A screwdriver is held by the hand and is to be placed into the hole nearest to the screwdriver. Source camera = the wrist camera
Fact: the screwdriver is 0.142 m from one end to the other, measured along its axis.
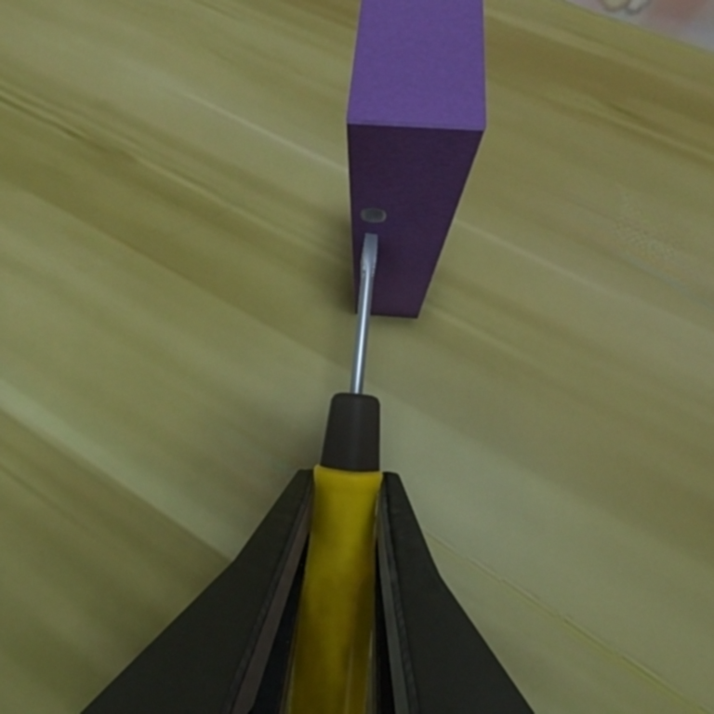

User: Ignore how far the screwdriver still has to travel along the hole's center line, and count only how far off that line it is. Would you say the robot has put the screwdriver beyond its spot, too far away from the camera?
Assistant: Yes
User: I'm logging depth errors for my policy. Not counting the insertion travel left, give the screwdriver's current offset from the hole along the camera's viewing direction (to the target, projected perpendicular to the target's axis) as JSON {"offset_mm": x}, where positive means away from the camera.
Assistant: {"offset_mm": 7.2}
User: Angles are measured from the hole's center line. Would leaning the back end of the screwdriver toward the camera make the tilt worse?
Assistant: No
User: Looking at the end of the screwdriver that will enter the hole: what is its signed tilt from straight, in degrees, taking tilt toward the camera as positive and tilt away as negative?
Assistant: 8°
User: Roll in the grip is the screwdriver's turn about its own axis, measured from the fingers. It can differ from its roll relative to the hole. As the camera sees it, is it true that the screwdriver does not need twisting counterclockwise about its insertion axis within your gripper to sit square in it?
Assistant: No
